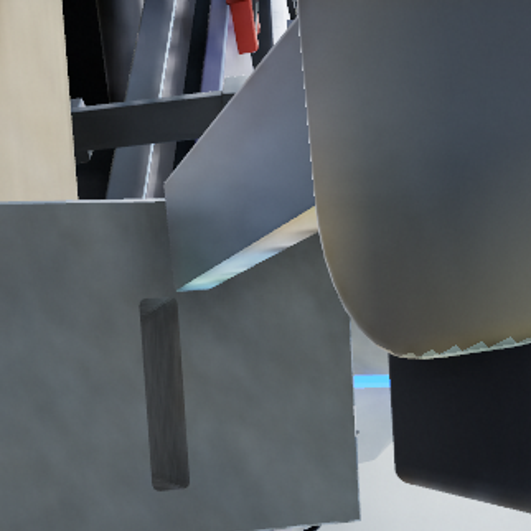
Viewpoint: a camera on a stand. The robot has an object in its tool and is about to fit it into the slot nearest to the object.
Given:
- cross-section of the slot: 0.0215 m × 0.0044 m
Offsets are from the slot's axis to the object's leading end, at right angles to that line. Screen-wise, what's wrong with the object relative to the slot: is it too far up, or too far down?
It's too far up on the screen.

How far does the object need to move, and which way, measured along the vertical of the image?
12 mm toward the bottom

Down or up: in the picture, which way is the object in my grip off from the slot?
up

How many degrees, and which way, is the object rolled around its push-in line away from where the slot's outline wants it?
2.3° counterclockwise.

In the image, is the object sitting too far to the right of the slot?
No

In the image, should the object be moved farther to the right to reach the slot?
Yes
